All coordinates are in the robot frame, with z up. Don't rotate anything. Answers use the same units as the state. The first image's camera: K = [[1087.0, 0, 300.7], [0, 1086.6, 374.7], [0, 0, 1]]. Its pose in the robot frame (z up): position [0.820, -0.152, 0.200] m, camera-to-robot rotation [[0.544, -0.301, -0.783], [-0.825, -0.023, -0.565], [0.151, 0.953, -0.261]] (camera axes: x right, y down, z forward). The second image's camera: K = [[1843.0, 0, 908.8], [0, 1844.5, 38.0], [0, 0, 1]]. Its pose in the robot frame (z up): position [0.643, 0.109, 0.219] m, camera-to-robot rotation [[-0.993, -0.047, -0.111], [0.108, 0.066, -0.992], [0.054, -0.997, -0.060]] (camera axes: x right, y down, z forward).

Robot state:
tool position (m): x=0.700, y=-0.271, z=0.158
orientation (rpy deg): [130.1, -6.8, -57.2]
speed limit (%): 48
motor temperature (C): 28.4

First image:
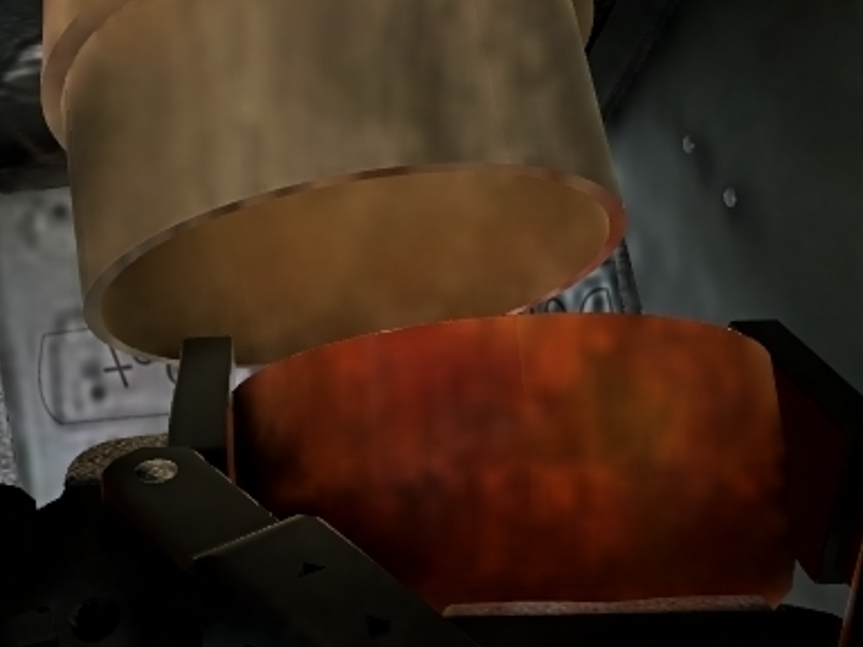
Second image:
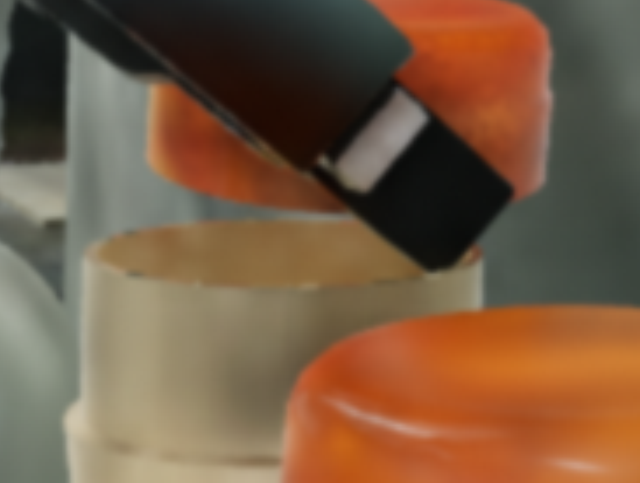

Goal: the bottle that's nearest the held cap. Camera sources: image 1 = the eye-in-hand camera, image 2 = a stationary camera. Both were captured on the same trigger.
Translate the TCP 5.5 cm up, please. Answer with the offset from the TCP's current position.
x=0.000, y=0.000, z=0.055
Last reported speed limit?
48%
